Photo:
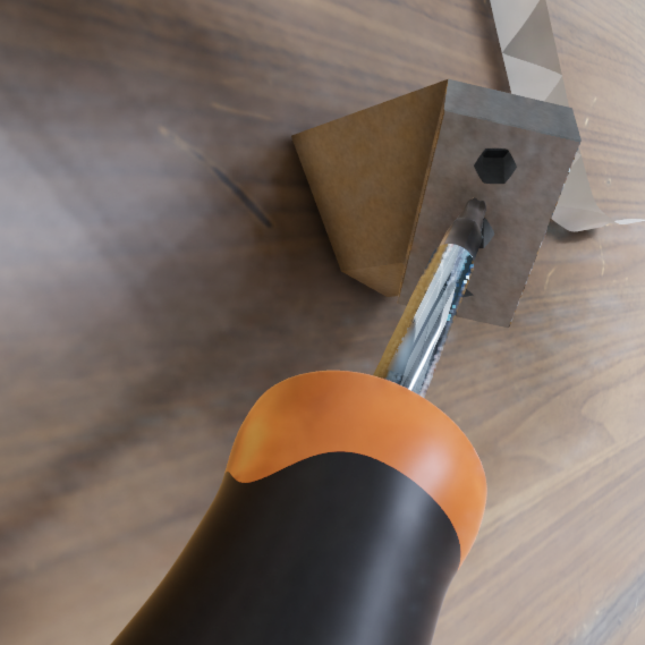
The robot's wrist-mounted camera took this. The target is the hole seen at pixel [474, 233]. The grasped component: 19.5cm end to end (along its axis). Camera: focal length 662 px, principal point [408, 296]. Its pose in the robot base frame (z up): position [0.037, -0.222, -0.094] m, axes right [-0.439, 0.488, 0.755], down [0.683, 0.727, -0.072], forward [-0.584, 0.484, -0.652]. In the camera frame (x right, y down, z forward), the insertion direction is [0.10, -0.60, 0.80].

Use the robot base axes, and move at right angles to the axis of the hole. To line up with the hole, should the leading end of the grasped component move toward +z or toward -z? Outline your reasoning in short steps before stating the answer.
Move to the right ≈ -0.6 mm, along [-0.36, 0.46, 0.81]
Move further from the camera ≈ 10.1 mm, along [0.18, 0.89, -0.42]
z: -0.6 × 0.81 + 10.1 × -0.42 = -4.7 mm
=> -z
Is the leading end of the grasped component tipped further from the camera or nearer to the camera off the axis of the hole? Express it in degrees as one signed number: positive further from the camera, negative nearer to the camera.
1
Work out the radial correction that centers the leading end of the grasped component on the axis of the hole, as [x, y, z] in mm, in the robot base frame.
[2.1, 8.7, -4.7]
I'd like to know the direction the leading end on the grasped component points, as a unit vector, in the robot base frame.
[-0.96, 0.10, -0.25]
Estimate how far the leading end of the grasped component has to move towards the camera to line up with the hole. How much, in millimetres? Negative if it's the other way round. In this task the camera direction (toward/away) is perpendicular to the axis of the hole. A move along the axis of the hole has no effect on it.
-10.1
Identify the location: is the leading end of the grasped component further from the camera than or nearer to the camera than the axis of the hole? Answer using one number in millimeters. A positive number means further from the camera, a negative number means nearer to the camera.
-10.1
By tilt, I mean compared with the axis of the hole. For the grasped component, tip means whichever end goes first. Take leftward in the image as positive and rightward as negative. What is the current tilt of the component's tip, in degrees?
-11°
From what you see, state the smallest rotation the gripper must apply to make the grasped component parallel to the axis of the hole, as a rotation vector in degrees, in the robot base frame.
[-2, -9, 5]
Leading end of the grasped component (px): [478, 203]
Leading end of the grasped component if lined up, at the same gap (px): [474, 242]
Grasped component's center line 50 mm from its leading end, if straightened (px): [474, 356]
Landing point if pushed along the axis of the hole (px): [478, 193]
